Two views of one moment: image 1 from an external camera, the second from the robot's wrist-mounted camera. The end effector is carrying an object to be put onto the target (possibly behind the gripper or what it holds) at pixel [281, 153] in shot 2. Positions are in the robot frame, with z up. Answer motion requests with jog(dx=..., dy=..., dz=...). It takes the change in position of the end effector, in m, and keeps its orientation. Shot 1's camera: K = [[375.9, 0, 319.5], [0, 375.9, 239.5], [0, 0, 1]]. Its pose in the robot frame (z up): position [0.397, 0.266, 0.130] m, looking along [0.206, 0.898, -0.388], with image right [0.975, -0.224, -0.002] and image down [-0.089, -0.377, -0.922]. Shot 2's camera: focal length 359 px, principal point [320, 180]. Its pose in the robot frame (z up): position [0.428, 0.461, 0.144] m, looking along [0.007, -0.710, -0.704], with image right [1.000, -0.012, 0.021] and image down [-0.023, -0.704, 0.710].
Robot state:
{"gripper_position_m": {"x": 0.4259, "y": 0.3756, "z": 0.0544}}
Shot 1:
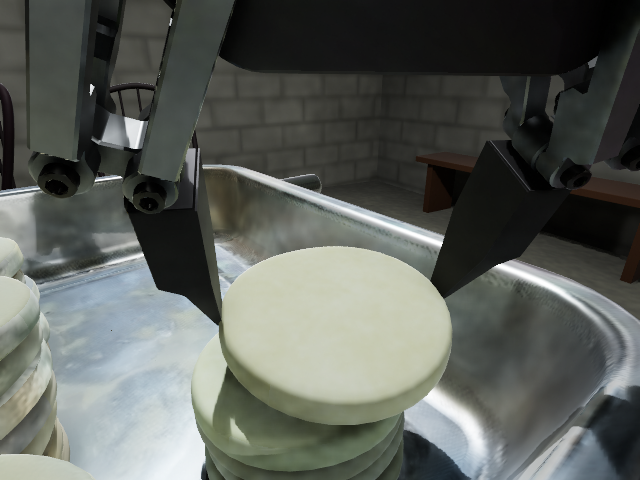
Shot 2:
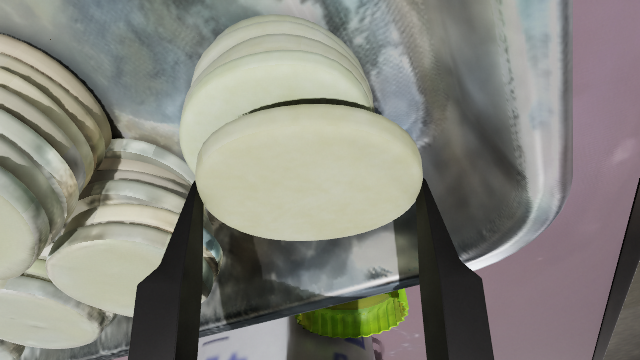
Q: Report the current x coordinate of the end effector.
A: 0.4259 m
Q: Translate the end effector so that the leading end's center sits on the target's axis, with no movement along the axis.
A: jog(dx=-0.0109, dy=0.0008, dz=0.0000)
